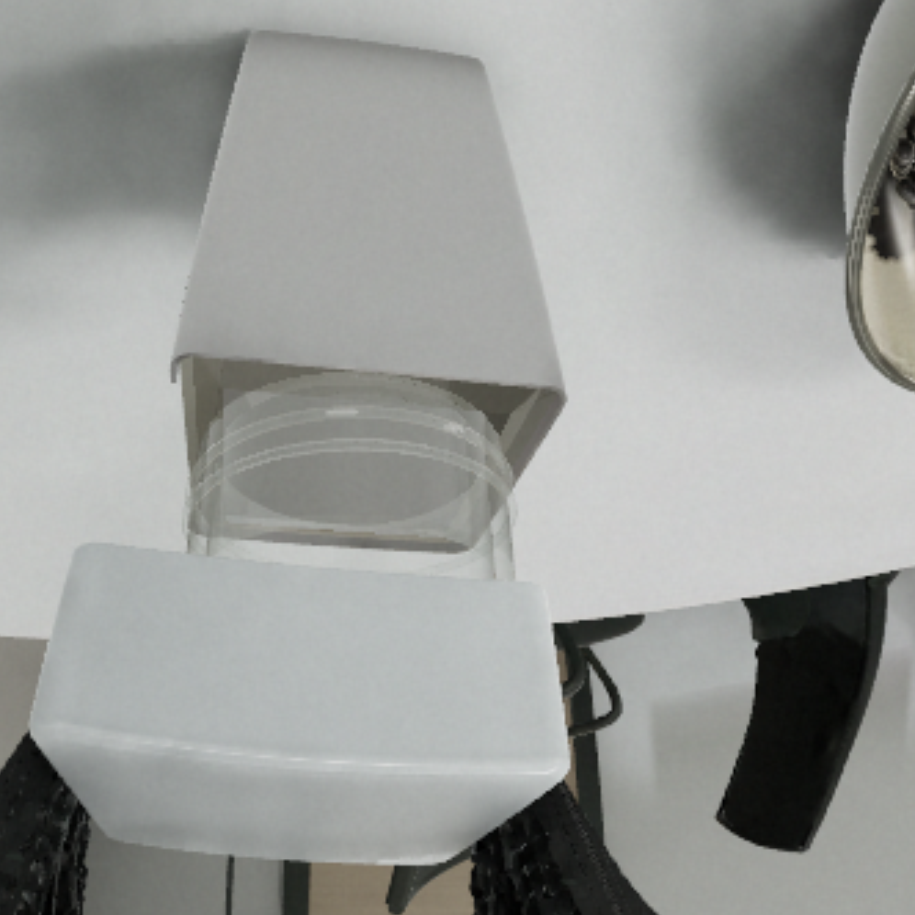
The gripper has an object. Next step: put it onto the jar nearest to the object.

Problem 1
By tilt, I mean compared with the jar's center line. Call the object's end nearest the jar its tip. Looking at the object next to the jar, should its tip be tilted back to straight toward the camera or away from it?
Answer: Its tip should be tilted back toward the camera.

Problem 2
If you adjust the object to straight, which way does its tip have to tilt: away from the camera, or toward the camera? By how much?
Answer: Toward the camera, 9.3 degrees

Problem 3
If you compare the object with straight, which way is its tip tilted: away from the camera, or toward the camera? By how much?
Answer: Away from the camera, 9.3 degrees

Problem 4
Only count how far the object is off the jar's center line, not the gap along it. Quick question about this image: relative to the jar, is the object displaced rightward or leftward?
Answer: It's displaced leftward.

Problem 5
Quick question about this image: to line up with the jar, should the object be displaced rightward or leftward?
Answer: It should be displaced rightward.
